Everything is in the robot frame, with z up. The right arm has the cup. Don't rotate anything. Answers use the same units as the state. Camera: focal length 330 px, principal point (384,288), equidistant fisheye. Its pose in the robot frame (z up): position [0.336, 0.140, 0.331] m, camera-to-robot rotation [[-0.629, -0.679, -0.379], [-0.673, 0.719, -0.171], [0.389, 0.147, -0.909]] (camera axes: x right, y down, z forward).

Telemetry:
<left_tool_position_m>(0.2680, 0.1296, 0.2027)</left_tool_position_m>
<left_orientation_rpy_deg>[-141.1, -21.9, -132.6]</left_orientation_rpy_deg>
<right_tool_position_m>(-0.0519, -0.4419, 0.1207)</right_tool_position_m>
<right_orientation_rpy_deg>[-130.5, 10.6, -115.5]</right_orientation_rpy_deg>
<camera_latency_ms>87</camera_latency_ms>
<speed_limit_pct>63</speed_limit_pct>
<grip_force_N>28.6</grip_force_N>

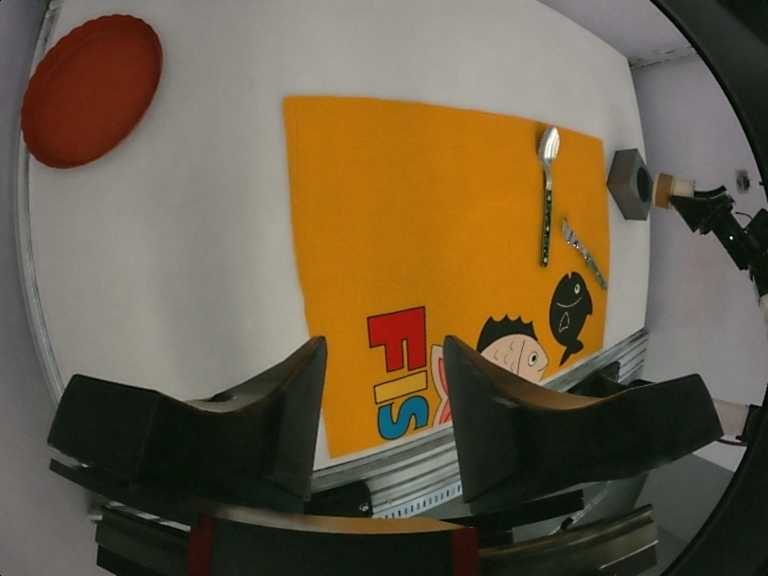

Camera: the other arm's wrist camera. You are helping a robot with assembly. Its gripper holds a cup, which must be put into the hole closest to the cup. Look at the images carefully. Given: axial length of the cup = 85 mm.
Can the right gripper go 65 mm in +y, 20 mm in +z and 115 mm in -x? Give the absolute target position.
(-0.1669, -0.3769, 0.1407)
